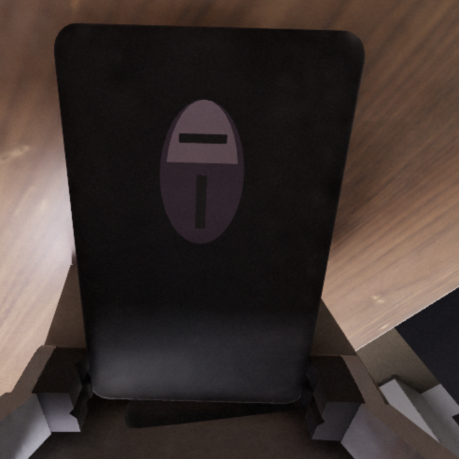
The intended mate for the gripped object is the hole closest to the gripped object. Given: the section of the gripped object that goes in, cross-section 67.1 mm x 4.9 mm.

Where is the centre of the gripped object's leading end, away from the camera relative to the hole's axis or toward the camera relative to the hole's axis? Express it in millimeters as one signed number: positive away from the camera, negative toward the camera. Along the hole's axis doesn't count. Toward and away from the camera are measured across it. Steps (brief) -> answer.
Leading end at (196, 398), hole at (233, 402)
Gap along the axis ≈ 5.8 mm
Pushed straight in, it lands at (196, 407)
Its miss has a component of 11.2 px toward the camera
Scale that way ≈ 2.92 px/mm
Offset = 11.2 / 2.92 = 3.8 mm
Answer: -3.8

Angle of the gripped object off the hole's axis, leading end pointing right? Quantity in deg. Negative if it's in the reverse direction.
2

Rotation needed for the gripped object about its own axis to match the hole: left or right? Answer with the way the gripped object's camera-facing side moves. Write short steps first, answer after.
Across its leading end, its midline runs from (99, 396) to (294, 401)
Matched to the hole, that would run from (96, 406) to (289, 391)
So it's rolled about 8° left
Answer: Right

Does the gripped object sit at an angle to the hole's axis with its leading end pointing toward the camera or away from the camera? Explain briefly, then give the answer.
If it were straight, the gripped object would be seen about 28° from end-on
It's seen about 46° from end-on
Its rear end leans 46 - 28 = 18° away from the camera, so its leading end points toward the camera
Answer: Toward

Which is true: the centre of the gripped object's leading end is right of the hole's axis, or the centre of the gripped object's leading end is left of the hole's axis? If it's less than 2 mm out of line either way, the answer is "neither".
Left
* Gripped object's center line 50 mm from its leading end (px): (201, 250)
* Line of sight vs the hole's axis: 29°
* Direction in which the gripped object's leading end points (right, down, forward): [-0.02, 0.94, 0.34]
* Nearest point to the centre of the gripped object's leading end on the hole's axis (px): (234, 393)
